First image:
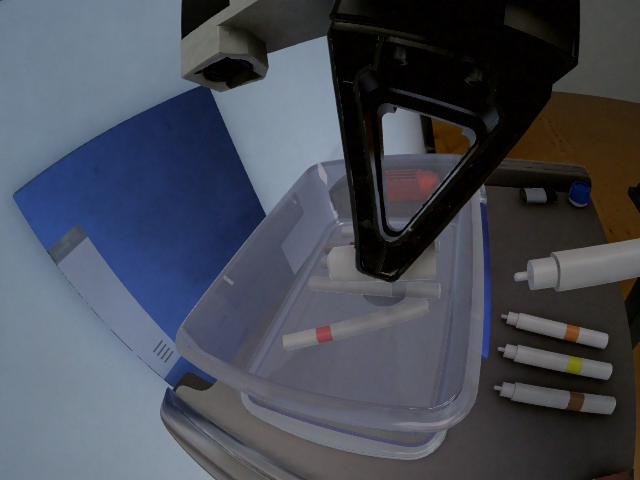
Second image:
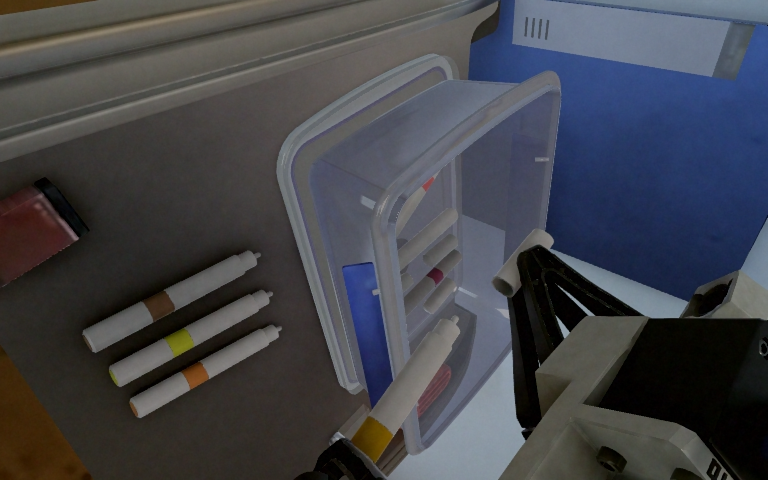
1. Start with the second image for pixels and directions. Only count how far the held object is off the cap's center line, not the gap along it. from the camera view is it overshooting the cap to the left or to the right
to the left
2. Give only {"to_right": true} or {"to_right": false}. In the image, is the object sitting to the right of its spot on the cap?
{"to_right": false}
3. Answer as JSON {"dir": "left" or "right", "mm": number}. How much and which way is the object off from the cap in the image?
{"dir": "left", "mm": 8}
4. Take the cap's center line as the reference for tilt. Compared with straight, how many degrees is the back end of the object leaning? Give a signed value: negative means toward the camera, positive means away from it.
-5°
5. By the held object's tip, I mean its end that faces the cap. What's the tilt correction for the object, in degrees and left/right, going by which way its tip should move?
4° right
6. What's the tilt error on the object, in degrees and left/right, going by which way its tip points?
4° left
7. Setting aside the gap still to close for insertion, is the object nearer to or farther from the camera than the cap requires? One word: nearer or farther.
nearer
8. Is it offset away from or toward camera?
Toward
